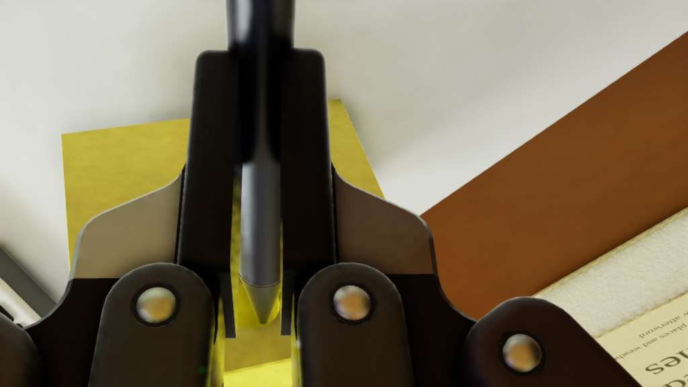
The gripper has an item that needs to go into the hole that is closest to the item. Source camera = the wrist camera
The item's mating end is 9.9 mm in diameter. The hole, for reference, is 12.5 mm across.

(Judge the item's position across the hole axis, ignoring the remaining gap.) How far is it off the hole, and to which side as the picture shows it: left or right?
2.5 mm to the right

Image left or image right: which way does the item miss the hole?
Image right

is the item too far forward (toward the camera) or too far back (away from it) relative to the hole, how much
too far forward, 6.1 mm

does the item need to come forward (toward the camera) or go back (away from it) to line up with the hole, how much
back, 6.1 mm

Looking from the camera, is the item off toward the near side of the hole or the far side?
Near side
